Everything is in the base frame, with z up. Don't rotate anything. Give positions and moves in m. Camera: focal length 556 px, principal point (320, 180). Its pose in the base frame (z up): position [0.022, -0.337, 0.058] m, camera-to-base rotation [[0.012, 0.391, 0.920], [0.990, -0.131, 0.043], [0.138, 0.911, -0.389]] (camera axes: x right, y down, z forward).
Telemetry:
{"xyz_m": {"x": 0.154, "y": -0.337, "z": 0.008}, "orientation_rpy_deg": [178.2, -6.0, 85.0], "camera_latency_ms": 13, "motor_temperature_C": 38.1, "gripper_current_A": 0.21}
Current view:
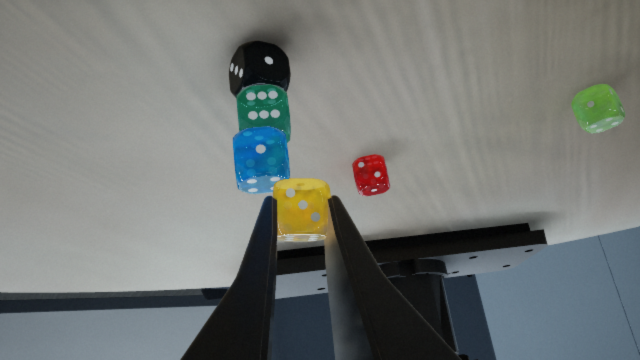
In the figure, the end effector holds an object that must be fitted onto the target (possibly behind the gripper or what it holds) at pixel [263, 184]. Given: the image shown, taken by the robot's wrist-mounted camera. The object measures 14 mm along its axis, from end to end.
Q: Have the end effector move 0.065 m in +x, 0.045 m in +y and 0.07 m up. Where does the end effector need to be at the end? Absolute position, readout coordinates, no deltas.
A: {"x": 0.219, "y": -0.292, "z": 0.078}

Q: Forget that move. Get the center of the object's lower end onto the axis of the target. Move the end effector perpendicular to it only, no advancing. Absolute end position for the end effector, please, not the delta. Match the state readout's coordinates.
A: {"x": 0.157, "y": -0.346, "z": 0.008}
